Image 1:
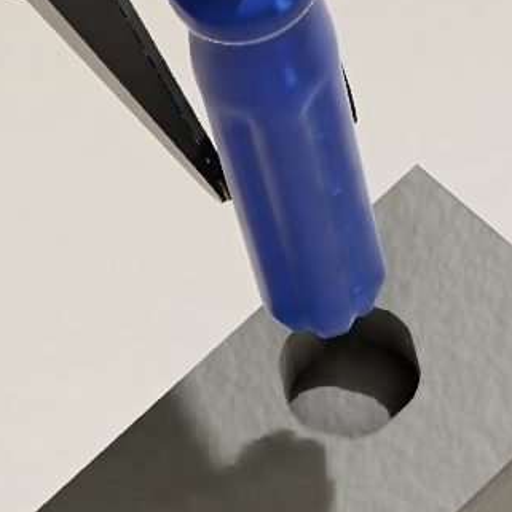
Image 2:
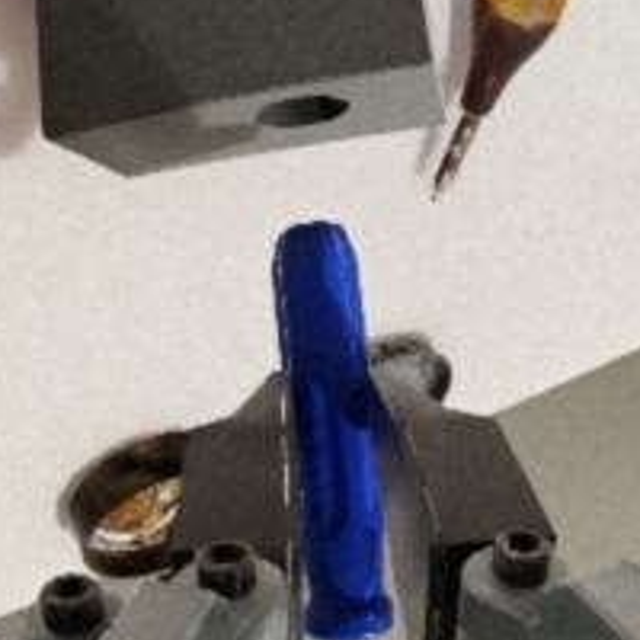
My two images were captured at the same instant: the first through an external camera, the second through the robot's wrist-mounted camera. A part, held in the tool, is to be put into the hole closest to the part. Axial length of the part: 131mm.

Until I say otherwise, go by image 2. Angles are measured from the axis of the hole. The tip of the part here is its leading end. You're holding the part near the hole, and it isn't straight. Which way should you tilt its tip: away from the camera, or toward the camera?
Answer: toward
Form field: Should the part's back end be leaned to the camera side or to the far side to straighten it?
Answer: The back end should be leaned 3° to the far side.
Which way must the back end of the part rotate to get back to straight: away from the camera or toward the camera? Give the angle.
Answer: Away from the camera, 3°
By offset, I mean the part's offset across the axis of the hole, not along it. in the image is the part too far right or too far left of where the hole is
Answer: too far left
